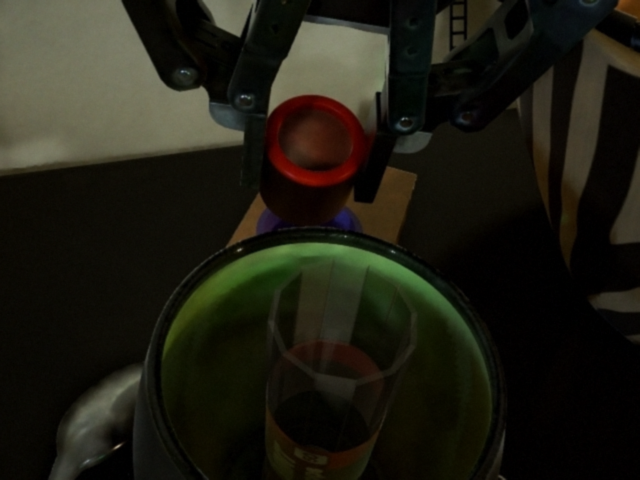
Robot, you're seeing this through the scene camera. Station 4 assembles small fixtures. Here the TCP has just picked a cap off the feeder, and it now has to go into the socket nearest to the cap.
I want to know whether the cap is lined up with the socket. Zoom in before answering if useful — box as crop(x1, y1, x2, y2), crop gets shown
crop(120, 30, 460, 370)
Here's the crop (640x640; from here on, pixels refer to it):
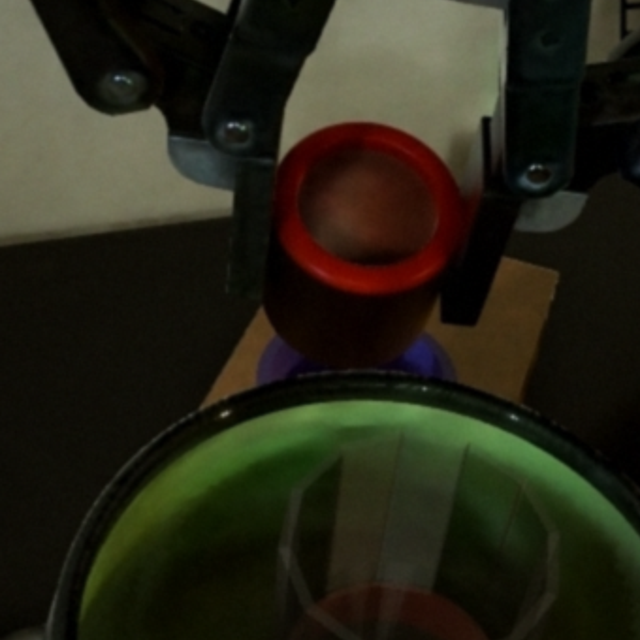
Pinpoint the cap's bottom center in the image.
[347, 289]
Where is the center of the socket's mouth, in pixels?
[357, 377]
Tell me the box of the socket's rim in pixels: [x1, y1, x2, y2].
[269, 316, 445, 445]
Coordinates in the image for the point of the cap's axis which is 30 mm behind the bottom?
[367, 218]
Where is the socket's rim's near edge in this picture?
[350, 445]
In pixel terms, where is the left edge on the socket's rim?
[268, 368]
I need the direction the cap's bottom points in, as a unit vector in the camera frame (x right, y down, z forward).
[-0.15, 0.38, 0.91]
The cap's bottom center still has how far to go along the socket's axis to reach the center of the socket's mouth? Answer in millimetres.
33.4 mm
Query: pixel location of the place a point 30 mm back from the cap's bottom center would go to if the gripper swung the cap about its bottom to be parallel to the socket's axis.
[358, 177]
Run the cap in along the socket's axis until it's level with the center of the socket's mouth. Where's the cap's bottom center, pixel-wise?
[336, 393]
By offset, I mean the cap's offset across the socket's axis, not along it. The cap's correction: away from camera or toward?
Away from the camera.
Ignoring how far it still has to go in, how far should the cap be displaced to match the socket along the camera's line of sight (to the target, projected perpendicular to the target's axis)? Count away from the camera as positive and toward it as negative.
+5.8 mm
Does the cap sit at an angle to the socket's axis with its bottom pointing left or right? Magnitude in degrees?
Left, 5°
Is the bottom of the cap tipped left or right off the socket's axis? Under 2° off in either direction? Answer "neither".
Left
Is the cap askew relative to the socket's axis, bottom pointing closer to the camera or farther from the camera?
Farther
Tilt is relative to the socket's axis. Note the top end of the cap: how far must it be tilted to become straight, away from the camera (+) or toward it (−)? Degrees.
20°
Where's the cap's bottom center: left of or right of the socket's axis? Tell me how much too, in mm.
Left, 4.6 mm
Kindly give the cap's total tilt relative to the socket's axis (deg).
21°
